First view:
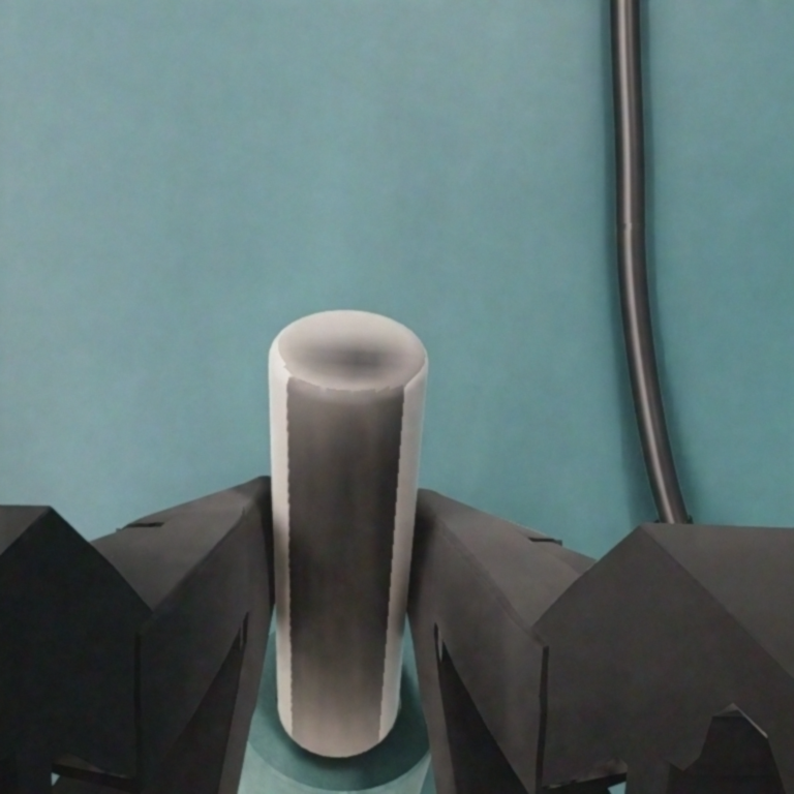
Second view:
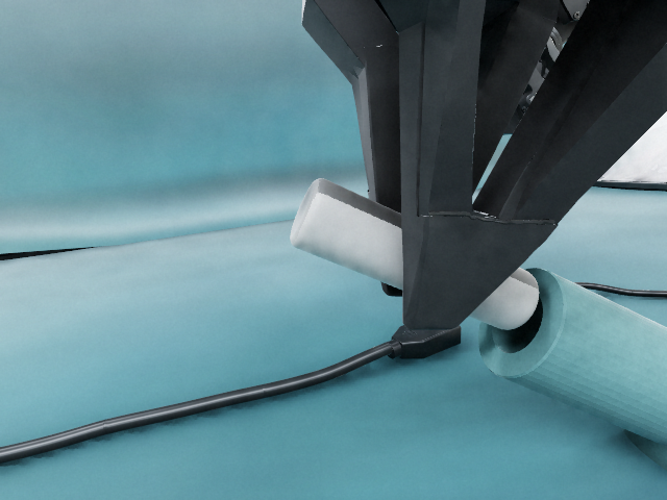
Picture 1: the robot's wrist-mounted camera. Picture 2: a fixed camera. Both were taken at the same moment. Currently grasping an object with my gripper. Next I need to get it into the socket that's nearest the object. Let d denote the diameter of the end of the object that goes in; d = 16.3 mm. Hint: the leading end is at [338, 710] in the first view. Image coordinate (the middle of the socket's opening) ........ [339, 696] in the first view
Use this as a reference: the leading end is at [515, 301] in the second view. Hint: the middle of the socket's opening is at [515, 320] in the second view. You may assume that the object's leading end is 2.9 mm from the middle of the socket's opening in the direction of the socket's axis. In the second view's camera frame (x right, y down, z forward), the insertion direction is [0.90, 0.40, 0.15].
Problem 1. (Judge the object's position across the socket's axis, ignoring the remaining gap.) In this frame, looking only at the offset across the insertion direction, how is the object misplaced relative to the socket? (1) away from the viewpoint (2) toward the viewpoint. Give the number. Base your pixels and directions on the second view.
2

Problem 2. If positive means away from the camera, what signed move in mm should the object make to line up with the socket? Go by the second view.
+1.0 mm

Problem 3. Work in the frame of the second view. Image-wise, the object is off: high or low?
High

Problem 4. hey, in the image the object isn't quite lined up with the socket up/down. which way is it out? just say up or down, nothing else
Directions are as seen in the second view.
up

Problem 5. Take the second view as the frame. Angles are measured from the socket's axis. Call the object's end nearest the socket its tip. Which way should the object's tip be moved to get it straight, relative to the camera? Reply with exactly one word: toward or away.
toward

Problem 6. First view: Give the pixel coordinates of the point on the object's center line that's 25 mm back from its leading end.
[343, 581]

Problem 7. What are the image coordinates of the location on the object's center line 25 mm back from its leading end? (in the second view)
[433, 265]

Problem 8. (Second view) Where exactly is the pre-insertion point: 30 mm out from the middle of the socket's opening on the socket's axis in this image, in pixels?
[413, 274]

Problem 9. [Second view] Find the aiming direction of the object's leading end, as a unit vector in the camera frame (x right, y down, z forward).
[0.90, 0.37, 0.24]

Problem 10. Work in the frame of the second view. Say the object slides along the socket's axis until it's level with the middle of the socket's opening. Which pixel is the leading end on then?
[525, 305]

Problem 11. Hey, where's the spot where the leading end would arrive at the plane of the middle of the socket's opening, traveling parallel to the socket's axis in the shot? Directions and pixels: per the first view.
[335, 723]

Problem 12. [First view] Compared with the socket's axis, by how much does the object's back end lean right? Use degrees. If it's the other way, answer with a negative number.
-6
